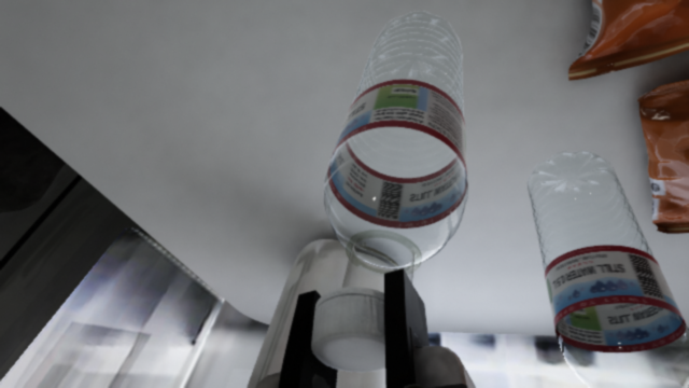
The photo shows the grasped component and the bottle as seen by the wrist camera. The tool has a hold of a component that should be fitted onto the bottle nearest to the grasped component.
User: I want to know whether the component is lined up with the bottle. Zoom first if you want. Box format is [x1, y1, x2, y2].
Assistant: [270, 170, 480, 380]
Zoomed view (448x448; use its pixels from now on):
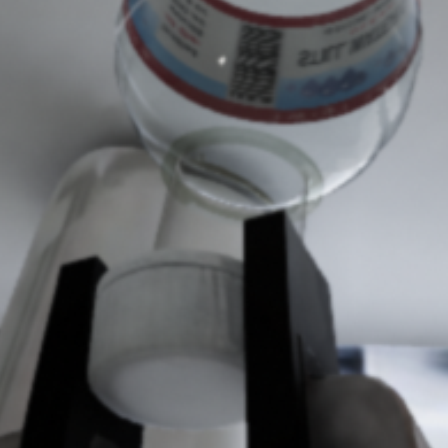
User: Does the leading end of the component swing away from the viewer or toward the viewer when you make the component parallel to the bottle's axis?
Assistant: toward
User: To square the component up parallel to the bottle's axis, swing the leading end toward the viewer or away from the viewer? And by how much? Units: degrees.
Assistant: toward, 6°
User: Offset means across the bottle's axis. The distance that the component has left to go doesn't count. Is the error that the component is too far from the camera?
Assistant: No
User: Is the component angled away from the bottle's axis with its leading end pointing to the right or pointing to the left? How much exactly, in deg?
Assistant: left, 8°
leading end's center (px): (185, 300)
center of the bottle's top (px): (240, 184)
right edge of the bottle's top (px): (321, 201)
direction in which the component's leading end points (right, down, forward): [0.06, -0.66, 0.75]
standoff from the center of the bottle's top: 25.0 mm
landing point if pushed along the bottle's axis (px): (211, 172)
